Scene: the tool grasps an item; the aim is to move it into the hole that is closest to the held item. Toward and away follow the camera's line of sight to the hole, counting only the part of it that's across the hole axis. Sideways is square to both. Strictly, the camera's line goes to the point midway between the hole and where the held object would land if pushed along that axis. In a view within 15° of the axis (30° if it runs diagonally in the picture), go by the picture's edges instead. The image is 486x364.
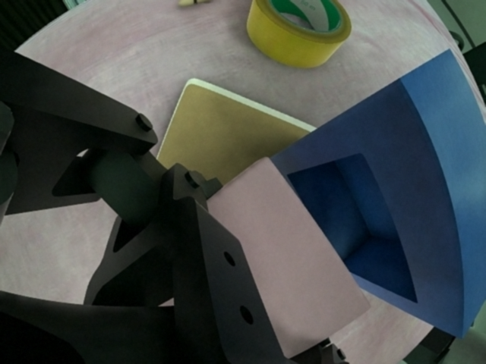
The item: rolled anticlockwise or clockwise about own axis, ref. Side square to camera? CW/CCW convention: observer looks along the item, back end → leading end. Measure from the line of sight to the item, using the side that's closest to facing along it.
clockwise

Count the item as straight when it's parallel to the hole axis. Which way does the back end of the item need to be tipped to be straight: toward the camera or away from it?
The back end needs to be tipped toward the camera.

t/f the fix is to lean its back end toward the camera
true
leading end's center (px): (306,220)
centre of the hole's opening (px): (347,231)
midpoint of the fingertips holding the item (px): (250,256)
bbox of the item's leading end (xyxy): [256, 154, 373, 308]
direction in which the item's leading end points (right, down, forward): [0.79, -0.61, -0.06]
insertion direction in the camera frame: [0.83, -0.53, 0.16]
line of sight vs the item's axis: 86.6°
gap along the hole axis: 15.1 mm
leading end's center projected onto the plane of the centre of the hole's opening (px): (330,202)
